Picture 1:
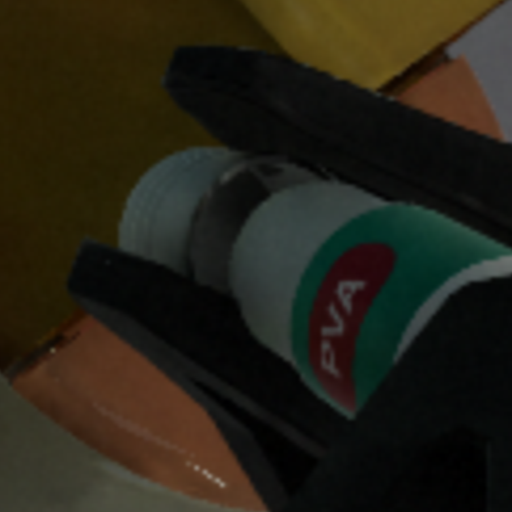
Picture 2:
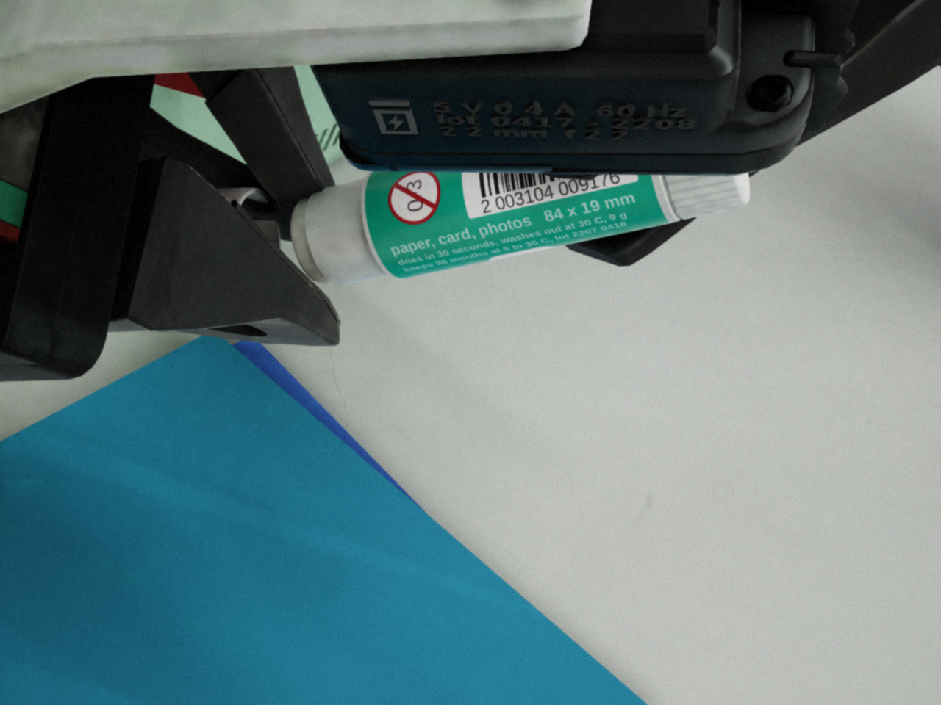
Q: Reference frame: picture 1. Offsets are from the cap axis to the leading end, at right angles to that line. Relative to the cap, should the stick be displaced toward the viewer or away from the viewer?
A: Away from the viewer

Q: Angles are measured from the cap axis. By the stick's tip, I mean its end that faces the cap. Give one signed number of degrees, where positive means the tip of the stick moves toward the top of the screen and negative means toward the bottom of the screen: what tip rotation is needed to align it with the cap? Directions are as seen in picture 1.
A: -10.5

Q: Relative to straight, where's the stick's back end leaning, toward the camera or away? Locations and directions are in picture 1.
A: It's leaning away from the camera.

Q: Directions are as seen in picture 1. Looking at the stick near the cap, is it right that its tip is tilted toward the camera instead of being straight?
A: Yes
